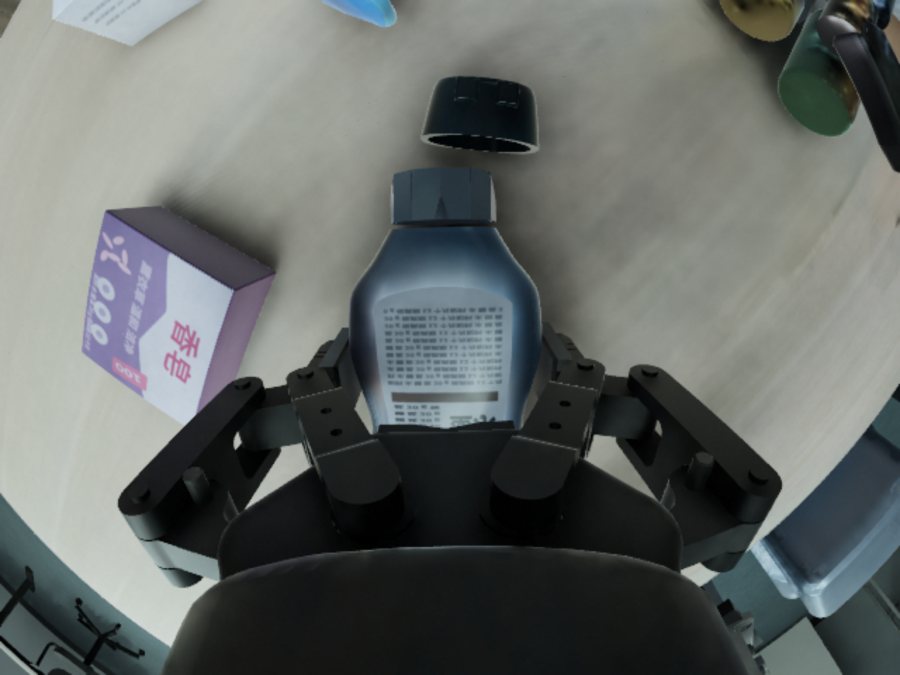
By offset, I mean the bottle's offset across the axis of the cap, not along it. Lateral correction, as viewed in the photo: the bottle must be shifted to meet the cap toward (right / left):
Right
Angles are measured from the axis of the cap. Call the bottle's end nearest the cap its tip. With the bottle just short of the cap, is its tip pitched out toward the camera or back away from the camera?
Back away from the camera
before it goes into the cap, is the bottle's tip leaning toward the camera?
no
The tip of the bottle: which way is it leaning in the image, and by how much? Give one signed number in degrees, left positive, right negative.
6.1°
